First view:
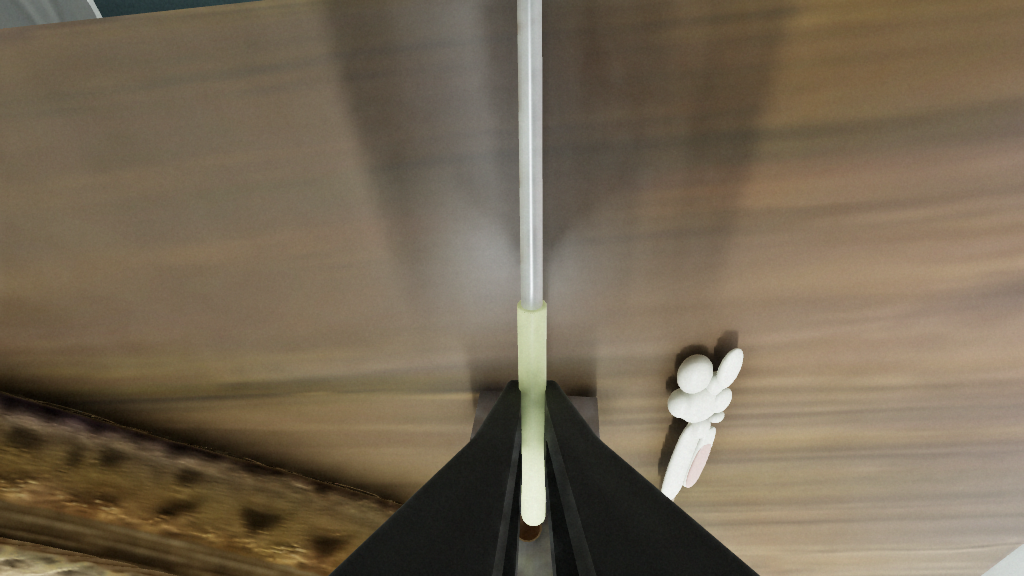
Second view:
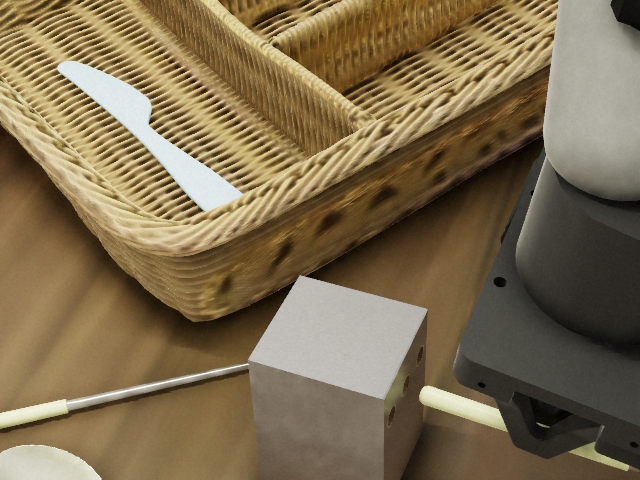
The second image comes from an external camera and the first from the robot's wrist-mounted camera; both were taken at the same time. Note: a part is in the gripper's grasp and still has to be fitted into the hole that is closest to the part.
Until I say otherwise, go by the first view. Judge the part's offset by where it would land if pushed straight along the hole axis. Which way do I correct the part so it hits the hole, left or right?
left

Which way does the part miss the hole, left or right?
right

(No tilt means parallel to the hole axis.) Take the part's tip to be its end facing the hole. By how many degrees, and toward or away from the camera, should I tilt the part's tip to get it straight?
4 degrees, away from the camera.

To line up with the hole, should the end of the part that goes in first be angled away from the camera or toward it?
away
